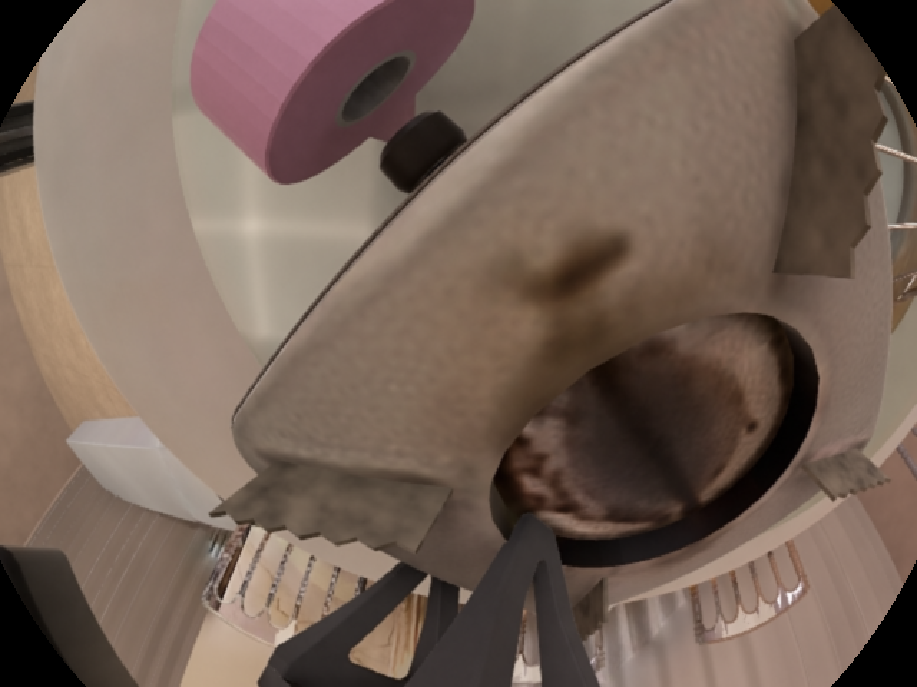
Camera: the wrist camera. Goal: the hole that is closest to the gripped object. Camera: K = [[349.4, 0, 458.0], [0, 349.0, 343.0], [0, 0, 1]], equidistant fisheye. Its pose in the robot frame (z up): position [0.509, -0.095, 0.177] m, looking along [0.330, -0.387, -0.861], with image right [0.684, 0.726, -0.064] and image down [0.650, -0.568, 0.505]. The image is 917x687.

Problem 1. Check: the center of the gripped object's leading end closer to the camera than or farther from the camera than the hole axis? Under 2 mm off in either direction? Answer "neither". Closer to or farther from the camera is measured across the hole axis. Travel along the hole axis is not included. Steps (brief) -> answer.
Leading end at [404, 134], hole at [376, 89]
Gap along the axis ≈ 15.0 mm
Pushed straight in, it lands at [361, 95]
Its miss has a component of 6.1 px closer to the camera
Scale that way ≈ 1.33 px/mm
Offset = 6.1 / 1.33 = 4.6 mm
Answer: closer
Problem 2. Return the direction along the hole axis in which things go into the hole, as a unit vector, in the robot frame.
[-1.00, 0.00, 0.00]
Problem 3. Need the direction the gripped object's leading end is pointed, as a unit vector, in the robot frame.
[-1.00, 0.00, -0.01]
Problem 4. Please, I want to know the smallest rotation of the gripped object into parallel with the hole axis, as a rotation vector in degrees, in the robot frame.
[0, 0, 0]
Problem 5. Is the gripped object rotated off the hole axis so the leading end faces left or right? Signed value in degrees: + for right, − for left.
0
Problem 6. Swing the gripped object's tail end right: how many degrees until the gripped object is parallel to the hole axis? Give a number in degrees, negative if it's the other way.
0
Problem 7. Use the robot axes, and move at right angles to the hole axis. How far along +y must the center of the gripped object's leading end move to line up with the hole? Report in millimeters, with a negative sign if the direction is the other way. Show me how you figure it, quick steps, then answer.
Move right ≈ 3.5 mm, along [0.00, 1.00, -0.08]
Move farther from the camera ≈ 4.6 mm, along [0.00, -0.08, -1.00]
y: 3.5 × 1.0 + 4.6 × -0.08 = 3.1 mm
Answer: +3.1
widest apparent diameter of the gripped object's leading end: 81 px
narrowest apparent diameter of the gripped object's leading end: 16 px
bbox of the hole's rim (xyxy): [342, 56, 409, 121]
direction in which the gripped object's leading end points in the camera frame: [-0.69, -0.65, -0.32]
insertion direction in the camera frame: [-0.68, -0.65, -0.33]
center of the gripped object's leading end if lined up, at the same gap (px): [418, 127]
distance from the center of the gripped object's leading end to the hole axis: 5.8 mm
